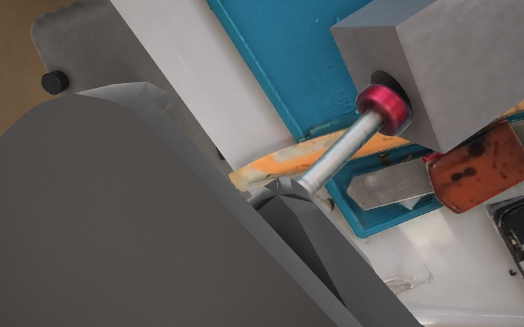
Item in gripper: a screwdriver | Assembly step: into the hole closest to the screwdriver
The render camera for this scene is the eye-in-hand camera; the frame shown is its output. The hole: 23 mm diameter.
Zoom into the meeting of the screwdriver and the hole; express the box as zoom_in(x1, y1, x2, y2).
zoom_in(210, 0, 430, 220)
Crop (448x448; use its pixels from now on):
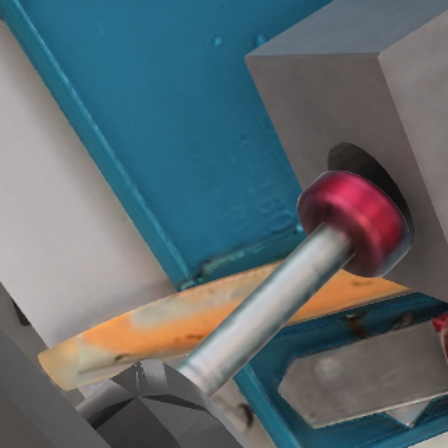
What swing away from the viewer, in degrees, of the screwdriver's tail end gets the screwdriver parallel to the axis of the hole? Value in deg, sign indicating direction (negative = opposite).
5
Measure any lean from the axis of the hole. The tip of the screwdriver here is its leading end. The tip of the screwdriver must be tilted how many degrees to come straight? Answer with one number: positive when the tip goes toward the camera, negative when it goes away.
+5°
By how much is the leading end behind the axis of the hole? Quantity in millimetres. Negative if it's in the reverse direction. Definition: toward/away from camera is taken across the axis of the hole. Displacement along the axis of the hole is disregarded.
-4
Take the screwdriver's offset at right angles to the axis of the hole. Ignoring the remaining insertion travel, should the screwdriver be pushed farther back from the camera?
Yes.
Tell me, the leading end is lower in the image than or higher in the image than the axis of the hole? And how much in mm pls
Lower, 1 mm
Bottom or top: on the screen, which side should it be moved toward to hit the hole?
top
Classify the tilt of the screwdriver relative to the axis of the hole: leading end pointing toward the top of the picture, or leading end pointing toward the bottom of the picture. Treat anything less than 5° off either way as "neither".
Up
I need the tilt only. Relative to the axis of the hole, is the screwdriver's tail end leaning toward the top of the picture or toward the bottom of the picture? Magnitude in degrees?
Down, 11°
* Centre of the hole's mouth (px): (369, 199)
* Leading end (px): (365, 211)
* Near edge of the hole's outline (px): (394, 182)
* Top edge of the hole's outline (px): (332, 145)
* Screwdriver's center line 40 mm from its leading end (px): (206, 370)
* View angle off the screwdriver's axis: 62°
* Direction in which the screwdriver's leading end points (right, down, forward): [0.71, -0.68, 0.19]
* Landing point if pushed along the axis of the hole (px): (382, 200)
